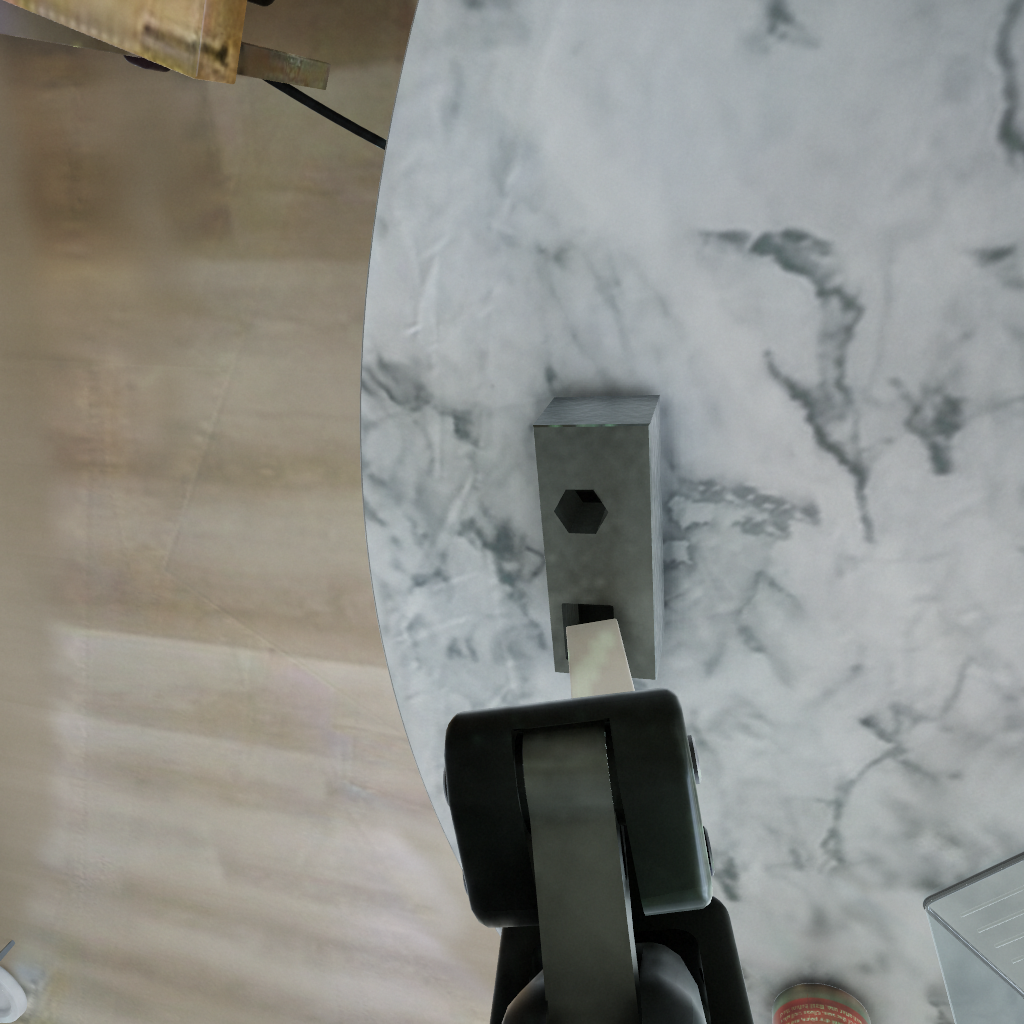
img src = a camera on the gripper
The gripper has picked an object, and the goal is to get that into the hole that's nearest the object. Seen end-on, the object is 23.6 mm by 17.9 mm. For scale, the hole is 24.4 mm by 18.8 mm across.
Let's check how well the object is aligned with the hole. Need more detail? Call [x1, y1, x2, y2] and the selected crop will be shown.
[510, 590, 710, 790]
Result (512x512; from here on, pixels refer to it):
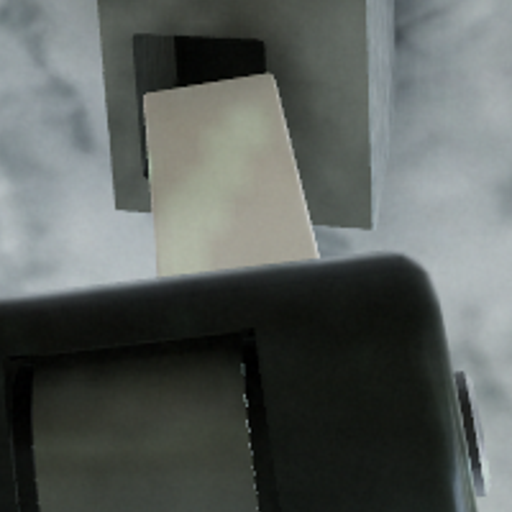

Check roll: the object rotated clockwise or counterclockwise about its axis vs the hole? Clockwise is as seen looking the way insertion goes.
Counterclockwise

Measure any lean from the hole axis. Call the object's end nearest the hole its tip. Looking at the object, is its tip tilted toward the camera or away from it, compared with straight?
away

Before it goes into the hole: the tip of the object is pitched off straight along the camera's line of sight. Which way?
Away from the lens

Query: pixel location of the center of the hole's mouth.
(202, 110)

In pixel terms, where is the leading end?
(221, 161)

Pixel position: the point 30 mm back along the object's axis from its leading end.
(237, 256)

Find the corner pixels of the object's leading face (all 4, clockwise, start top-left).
(142, 91), (272, 70), (300, 229), (171, 250)

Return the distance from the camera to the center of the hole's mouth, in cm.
28.6 cm

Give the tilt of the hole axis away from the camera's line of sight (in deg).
34 degrees

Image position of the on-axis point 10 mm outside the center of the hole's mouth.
(189, 150)

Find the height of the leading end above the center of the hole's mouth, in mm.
10.2 mm

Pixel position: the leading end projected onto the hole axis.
(189, 151)

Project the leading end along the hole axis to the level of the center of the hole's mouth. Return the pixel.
(233, 120)
